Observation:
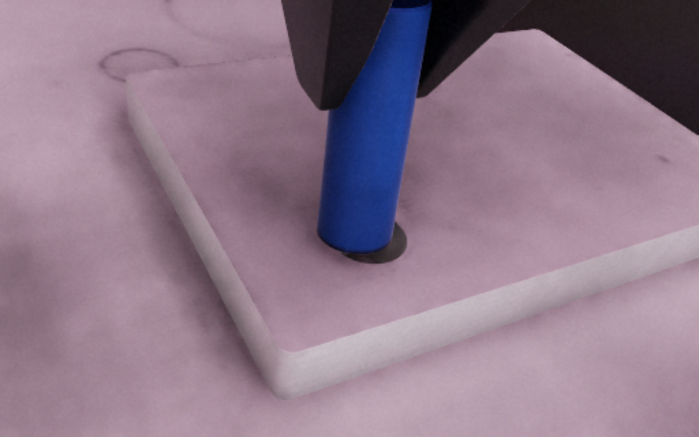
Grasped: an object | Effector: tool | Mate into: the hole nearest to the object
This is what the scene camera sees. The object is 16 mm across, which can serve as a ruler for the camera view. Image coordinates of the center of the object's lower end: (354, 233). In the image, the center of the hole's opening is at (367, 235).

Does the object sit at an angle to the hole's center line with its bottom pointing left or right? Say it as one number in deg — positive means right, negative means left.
2.8
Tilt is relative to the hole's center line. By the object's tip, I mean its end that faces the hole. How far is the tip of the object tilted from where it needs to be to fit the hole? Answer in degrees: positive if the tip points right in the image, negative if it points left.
+2.8°
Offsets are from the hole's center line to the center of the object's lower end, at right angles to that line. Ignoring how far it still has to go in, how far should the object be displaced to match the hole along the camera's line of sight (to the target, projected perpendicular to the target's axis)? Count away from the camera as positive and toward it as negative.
+2.8 mm
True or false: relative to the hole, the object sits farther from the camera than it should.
False
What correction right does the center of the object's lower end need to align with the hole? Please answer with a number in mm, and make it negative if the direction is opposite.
2.9
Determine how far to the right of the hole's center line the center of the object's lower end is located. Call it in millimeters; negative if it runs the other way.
-2.9
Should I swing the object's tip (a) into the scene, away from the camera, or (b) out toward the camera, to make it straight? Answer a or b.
a
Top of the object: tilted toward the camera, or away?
Away
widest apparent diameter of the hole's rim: 79 px
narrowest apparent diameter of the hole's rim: 51 px
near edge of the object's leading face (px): (349, 255)
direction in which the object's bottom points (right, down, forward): [-0.11, 0.83, 0.55]
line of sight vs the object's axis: 55.8°
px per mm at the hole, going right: 4.6
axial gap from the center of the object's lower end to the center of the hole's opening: 2.2 mm
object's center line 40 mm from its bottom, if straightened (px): (388, 60)
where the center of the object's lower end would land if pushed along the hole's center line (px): (352, 241)
